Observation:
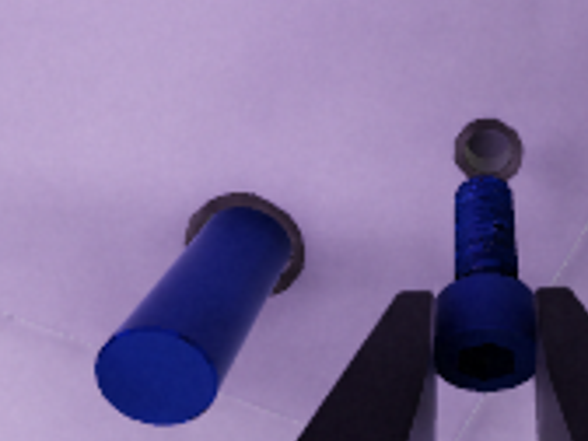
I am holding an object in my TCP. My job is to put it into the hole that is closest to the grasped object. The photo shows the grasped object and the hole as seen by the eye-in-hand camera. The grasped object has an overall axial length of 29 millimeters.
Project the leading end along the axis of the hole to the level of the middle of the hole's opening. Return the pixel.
(482, 133)
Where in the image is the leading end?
(483, 194)
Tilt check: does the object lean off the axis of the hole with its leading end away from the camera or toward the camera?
toward
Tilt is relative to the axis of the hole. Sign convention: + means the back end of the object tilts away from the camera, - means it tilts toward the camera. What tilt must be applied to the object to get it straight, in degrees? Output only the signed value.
-21
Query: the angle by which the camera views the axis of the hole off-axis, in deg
18
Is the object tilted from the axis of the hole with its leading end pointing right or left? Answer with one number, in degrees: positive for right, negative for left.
1
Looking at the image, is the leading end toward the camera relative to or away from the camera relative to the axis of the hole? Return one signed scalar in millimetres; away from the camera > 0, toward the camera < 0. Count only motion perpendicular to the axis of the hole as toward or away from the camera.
-3.7
